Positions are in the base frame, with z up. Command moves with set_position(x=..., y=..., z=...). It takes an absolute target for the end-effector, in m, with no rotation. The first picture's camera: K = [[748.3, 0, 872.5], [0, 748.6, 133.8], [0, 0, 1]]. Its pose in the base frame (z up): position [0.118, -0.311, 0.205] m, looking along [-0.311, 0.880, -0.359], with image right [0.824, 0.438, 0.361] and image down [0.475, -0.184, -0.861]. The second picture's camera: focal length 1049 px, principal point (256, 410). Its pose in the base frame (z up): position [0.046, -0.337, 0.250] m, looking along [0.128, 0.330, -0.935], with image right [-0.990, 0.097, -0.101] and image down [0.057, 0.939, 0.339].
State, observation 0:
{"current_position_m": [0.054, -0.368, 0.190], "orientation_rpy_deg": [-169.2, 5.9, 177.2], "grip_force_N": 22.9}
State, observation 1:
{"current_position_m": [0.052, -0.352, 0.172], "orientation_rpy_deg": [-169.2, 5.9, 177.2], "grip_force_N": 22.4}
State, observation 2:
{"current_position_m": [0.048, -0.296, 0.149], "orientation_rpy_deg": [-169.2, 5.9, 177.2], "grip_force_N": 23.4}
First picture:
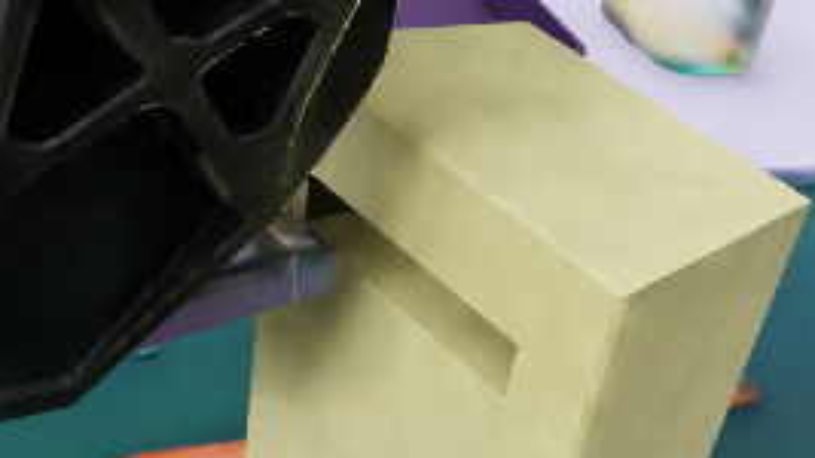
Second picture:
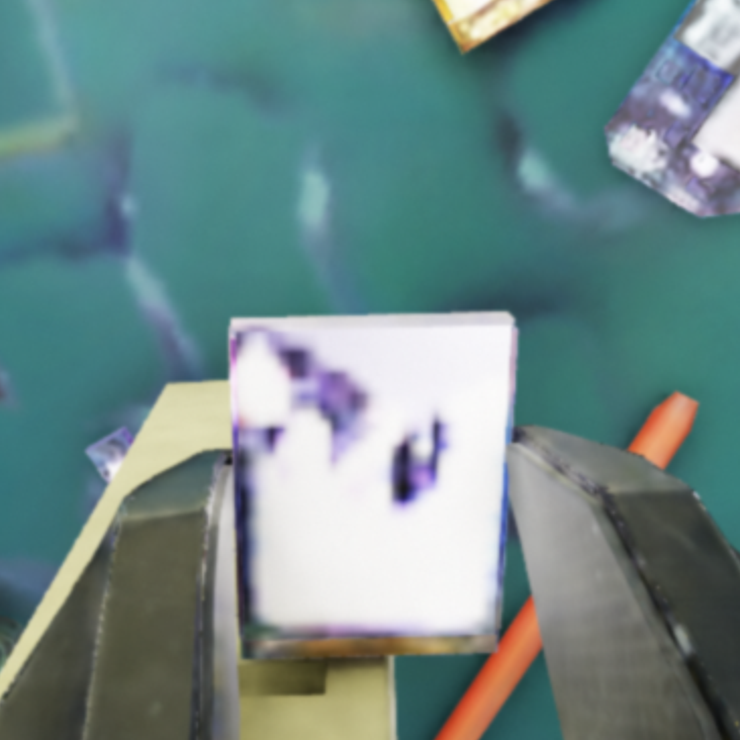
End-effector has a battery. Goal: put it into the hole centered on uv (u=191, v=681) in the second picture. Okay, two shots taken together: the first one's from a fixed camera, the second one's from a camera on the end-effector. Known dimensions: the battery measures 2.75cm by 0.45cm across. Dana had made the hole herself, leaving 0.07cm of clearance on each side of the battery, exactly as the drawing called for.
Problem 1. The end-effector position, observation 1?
[0.052, -0.352, 0.172]

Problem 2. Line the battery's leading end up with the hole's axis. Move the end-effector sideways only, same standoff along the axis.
set_position(x=0.067, y=-0.296, z=0.152)

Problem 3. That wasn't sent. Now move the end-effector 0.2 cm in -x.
set_position(x=0.046, y=-0.296, z=0.149)

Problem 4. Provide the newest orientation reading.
[-169.2, 5.9, 177.2]
